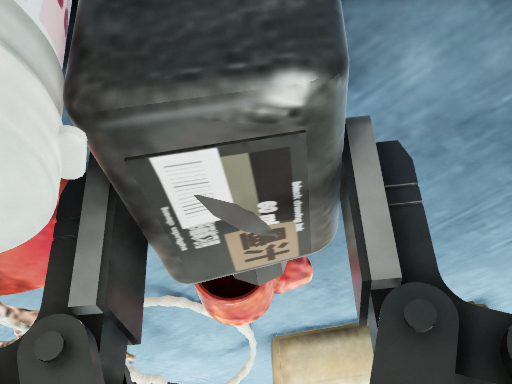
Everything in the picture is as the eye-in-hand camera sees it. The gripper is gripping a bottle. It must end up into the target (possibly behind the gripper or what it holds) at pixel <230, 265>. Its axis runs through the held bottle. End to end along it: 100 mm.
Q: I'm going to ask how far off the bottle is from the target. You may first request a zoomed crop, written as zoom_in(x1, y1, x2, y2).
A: zoom_in(130, 80, 360, 310)
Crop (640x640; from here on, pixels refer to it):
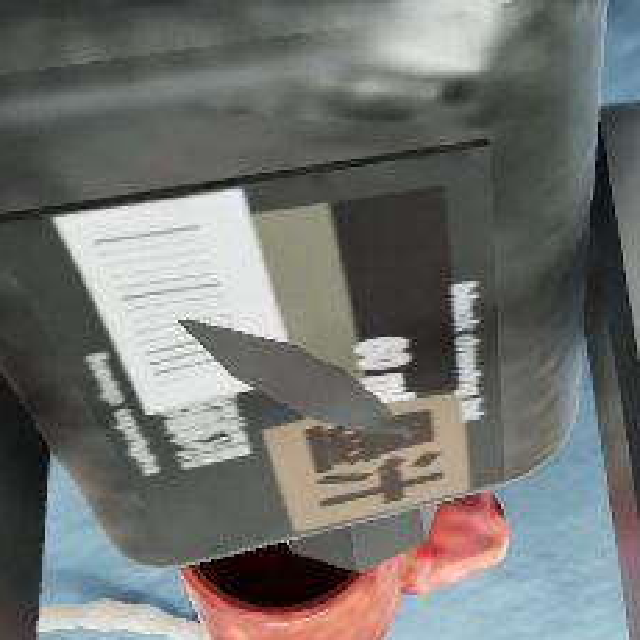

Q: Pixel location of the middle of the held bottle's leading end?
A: (355, 485)

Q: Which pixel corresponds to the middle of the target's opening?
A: (280, 516)

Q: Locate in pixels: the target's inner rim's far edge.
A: (262, 431)

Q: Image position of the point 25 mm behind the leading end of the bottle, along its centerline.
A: (331, 389)

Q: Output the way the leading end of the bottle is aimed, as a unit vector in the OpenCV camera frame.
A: [0.10, 0.46, 0.88]

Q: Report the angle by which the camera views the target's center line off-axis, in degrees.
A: 24

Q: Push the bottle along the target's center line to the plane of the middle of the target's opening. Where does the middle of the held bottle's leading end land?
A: (358, 503)

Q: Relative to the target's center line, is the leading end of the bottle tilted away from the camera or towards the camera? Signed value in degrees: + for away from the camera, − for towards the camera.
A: 3

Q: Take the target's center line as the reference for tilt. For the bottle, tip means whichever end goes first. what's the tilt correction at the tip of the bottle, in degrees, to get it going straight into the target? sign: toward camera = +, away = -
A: +3°

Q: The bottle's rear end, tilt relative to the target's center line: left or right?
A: Left

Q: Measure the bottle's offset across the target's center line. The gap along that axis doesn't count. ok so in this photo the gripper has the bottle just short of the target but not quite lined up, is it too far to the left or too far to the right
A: too far to the right

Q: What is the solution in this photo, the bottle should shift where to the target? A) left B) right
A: A
